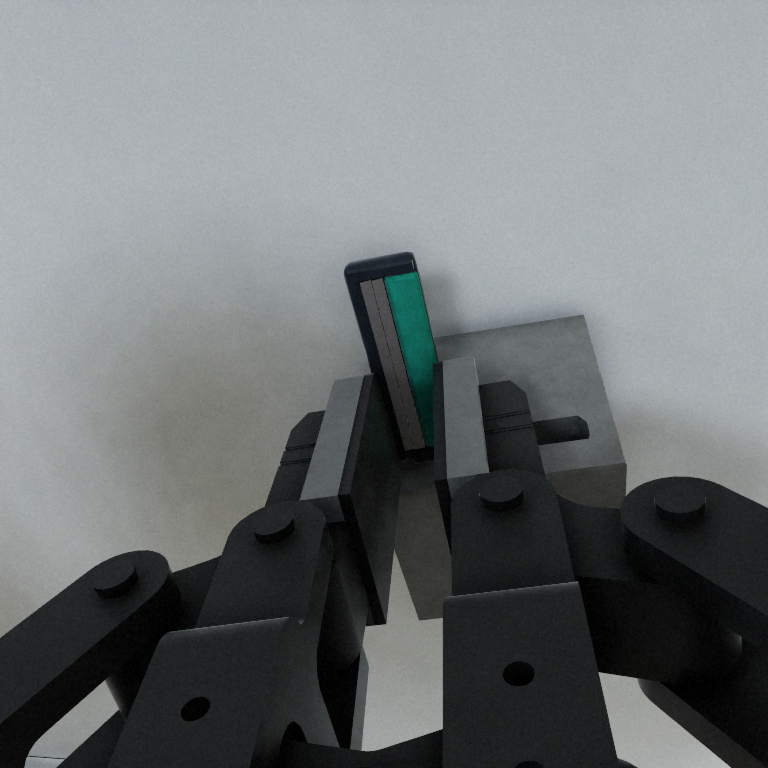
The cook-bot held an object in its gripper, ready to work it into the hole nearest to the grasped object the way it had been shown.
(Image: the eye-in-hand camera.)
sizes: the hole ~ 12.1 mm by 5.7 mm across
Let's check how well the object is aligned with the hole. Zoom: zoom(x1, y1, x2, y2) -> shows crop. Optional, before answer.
zoom(270, 230, 550, 510)
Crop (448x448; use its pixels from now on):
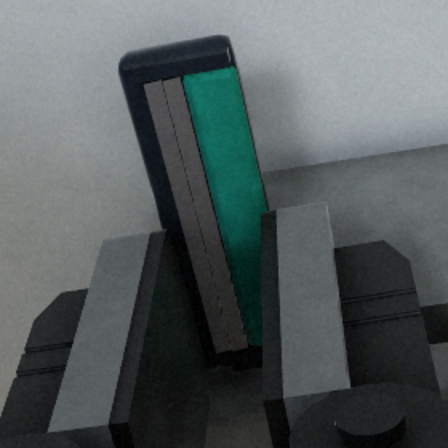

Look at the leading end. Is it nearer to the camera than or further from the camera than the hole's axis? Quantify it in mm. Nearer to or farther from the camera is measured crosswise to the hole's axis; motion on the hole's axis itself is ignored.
3.4 mm nearer

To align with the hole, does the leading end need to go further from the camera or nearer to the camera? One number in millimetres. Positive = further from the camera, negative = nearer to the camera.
3.4

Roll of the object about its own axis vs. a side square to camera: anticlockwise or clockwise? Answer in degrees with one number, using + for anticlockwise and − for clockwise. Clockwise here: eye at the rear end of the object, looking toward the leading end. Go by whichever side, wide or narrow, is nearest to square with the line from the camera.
-10

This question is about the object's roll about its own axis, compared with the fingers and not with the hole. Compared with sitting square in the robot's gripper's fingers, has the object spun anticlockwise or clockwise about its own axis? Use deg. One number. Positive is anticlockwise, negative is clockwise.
-1

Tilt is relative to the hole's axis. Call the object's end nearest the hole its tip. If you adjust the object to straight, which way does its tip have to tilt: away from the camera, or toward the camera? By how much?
Away from the camera, 10 degrees

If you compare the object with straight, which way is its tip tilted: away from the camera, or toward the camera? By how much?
Toward the camera, 10 degrees

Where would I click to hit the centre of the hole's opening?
x=264, y=347

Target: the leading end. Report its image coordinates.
x=249, y=351

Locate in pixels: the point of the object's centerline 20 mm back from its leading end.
x=213, y=207

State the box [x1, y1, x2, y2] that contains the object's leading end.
[200, 332, 299, 371]

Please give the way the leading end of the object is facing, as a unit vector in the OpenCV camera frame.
[0.22, 0.79, 0.58]

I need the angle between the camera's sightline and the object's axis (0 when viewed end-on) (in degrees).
49

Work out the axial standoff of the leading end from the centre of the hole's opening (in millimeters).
4.2

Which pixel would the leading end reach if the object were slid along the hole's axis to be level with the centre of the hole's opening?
x=255, y=374

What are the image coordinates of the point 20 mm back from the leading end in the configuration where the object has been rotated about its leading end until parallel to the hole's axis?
x=218, y=228
